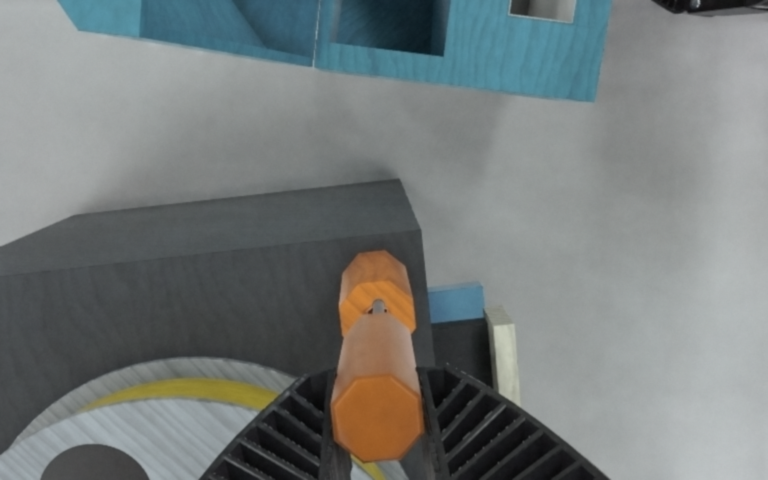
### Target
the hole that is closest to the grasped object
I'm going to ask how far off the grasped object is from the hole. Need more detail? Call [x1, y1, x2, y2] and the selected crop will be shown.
[310, 230, 450, 370]
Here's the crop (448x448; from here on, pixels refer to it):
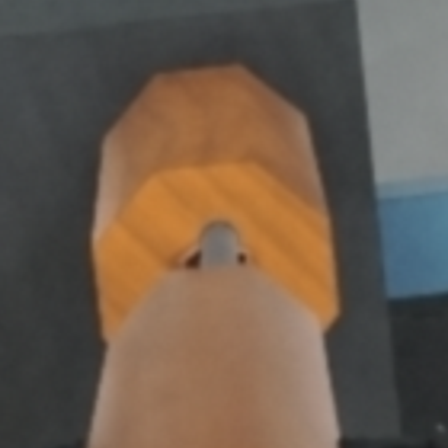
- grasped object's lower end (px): (219, 236)
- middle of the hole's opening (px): (216, 279)
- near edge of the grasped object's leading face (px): (218, 216)
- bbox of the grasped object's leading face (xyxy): [199, 216, 240, 256]
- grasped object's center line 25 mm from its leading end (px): (219, 296)
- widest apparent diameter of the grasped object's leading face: 41 px
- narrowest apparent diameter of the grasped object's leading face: 40 px
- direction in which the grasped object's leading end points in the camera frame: [0.00, -0.10, 0.99]
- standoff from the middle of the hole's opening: 14.6 mm
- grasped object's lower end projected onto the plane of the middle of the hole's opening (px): (216, 194)
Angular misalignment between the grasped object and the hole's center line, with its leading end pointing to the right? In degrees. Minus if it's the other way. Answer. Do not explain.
1
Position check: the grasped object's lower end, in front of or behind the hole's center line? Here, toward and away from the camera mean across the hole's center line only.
in front
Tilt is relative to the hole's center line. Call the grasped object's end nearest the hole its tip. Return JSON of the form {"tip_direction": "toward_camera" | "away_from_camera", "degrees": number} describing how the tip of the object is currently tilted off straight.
{"tip_direction": "away_from_camera", "degrees": 5}
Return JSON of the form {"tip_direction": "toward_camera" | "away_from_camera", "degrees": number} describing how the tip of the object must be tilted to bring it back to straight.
{"tip_direction": "toward_camera", "degrees": 5}
